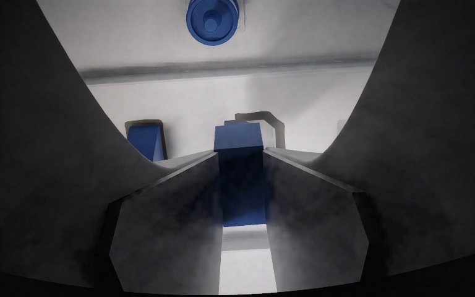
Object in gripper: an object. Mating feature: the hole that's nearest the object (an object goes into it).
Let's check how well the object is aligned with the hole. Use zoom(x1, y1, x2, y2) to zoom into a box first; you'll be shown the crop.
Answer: zoom(120, 0, 340, 220)
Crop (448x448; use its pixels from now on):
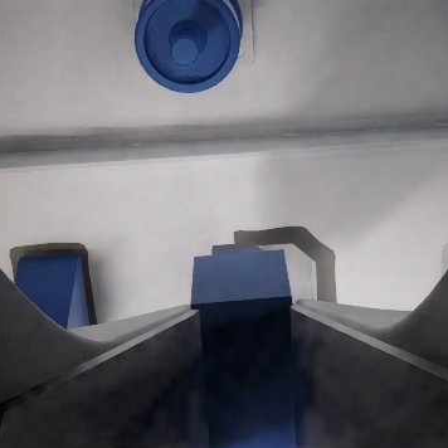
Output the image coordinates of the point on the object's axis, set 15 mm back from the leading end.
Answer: (247, 341)
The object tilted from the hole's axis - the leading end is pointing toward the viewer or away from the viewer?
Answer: away
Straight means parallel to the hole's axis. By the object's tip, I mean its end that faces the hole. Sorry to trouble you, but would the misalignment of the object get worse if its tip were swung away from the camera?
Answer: Yes
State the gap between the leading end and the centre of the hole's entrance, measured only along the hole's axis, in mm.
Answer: 16
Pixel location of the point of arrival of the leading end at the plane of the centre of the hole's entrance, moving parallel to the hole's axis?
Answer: (243, 255)
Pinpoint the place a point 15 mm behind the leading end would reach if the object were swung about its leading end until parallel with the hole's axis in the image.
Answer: (246, 344)
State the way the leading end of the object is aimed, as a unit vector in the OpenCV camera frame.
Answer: [-0.01, -0.38, 0.93]
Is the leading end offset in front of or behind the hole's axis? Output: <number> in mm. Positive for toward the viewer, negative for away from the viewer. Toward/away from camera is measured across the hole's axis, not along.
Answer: 8
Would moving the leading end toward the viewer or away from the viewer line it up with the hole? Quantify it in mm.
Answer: 8 mm away
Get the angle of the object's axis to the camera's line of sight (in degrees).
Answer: 22
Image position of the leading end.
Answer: (245, 297)
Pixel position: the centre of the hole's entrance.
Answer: (286, 297)
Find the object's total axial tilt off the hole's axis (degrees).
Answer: 2
